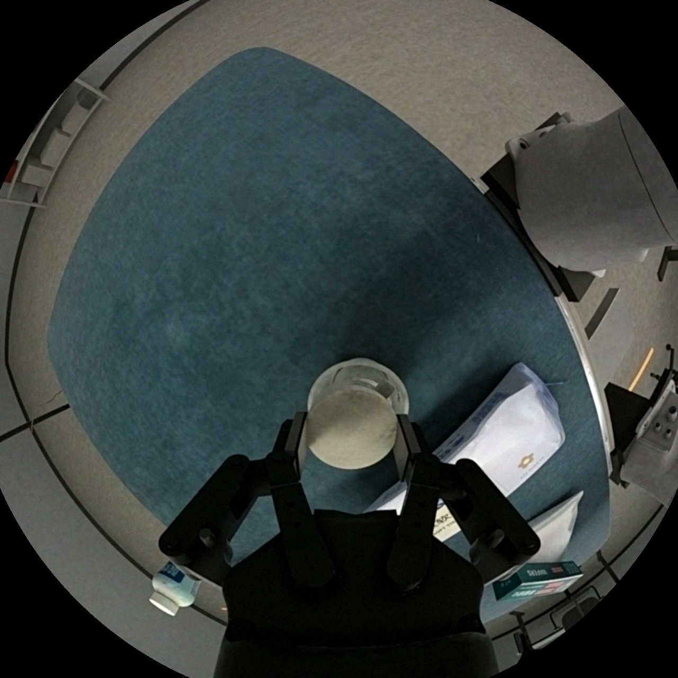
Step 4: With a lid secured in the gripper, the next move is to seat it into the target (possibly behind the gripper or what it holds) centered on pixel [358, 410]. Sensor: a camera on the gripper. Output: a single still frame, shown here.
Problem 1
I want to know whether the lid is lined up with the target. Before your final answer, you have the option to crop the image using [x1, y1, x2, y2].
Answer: [270, 320, 460, 510]
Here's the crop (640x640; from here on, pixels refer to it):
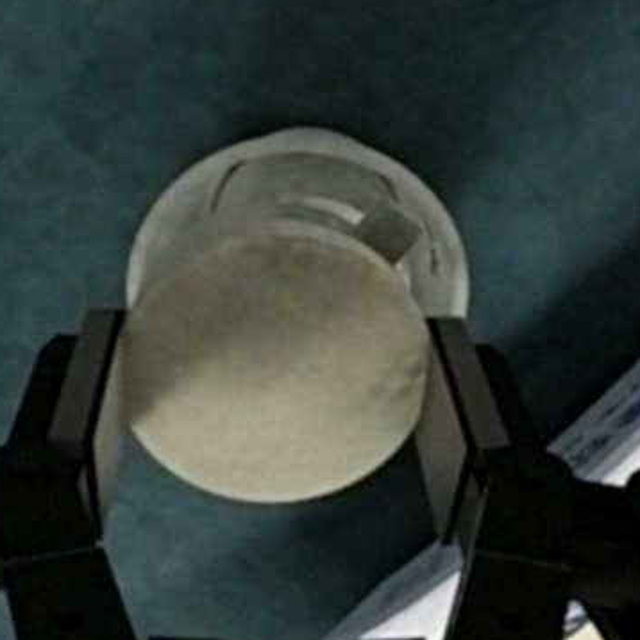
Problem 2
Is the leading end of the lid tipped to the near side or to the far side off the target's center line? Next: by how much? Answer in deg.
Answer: 0°
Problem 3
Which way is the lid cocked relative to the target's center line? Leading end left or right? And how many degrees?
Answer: left, 4°
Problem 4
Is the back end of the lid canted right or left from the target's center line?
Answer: right
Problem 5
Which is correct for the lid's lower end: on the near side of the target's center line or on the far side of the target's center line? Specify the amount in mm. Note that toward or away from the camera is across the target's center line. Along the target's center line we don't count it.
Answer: near side, 3.0 mm
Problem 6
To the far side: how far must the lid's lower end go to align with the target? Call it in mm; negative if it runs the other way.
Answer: 3.0
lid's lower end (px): [271, 331]
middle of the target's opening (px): [296, 303]
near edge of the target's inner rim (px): [306, 150]
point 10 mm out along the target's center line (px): [296, 324]
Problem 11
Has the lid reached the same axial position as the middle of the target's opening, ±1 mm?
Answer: no
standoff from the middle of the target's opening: 19.7 mm
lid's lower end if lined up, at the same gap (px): [295, 346]
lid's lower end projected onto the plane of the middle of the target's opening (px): [275, 290]
